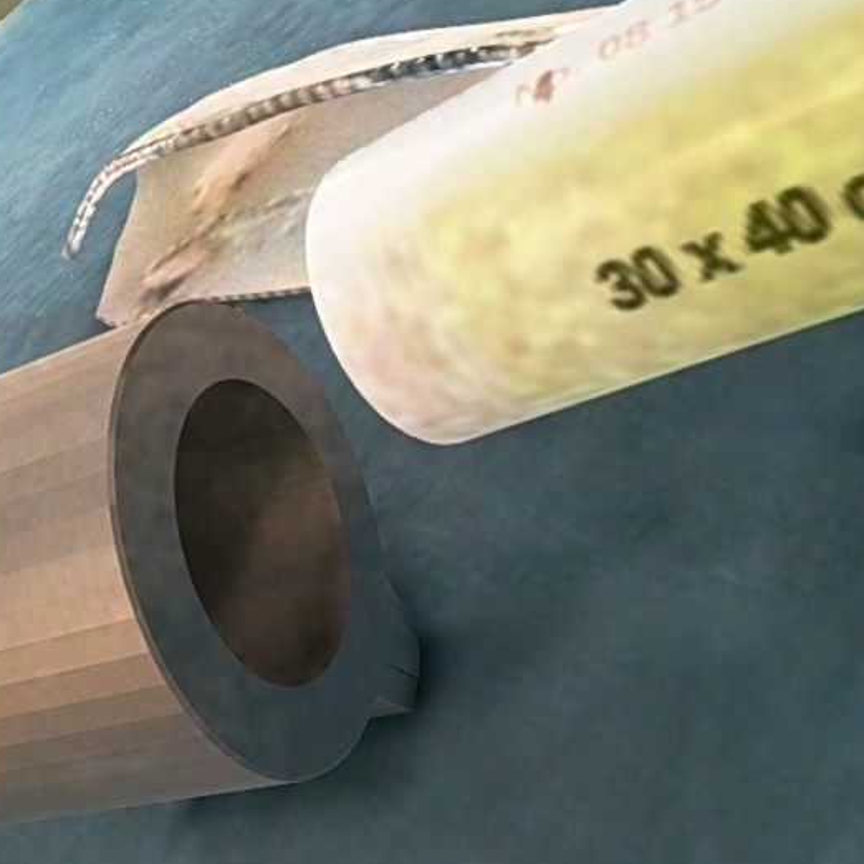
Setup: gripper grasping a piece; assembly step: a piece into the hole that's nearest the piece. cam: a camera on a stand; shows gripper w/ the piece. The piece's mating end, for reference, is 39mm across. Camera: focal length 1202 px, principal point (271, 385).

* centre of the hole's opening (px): (269, 528)
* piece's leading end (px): (400, 301)
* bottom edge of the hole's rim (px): (317, 678)
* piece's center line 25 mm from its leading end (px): (574, 227)
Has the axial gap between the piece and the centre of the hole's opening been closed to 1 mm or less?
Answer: no
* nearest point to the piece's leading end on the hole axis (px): (462, 475)
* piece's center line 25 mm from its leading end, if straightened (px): (590, 233)
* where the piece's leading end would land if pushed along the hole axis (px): (213, 369)
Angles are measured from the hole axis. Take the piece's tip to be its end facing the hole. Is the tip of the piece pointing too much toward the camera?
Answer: No
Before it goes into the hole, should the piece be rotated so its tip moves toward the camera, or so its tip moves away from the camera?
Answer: It should be rotated so its tip moves toward the camera.
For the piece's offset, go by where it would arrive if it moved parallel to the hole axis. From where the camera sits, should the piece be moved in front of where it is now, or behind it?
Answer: behind
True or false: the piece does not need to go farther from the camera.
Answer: False
